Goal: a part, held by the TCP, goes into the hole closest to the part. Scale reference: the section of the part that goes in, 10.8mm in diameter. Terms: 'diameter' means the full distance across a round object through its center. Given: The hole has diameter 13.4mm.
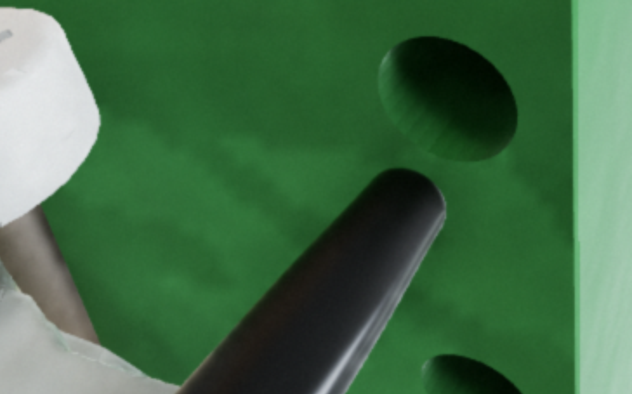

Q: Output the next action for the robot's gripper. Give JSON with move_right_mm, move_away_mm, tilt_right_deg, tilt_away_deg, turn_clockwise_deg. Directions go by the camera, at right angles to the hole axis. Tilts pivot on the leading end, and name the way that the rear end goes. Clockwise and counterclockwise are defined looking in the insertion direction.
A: {"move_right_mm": -2.7, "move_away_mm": -3.9, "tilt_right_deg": 0, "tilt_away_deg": -1, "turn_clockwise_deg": 0}
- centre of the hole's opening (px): (445, 101)
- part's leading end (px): (417, 188)
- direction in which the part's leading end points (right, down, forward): [0.56, -0.60, 0.56]
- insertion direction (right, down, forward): [0.56, -0.60, 0.57]
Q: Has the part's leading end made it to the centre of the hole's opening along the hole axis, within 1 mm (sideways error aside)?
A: no
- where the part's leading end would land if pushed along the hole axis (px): (450, 144)
